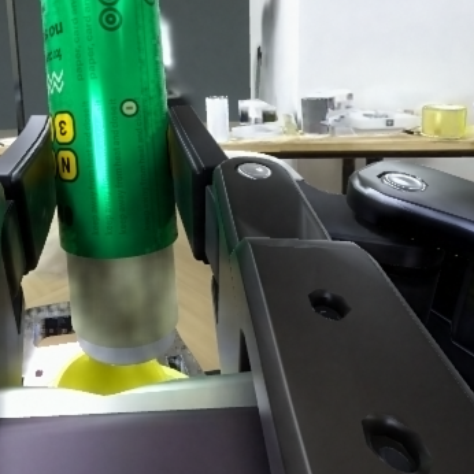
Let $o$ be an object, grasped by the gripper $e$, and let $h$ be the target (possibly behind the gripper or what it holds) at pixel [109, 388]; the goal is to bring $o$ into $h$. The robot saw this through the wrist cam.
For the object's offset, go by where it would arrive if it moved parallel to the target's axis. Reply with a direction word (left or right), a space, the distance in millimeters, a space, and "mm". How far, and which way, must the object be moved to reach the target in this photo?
left 5 mm

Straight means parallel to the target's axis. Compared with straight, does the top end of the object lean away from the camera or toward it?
away

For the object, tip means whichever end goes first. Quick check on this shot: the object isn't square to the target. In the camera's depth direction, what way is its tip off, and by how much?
Toward the camera, 9°
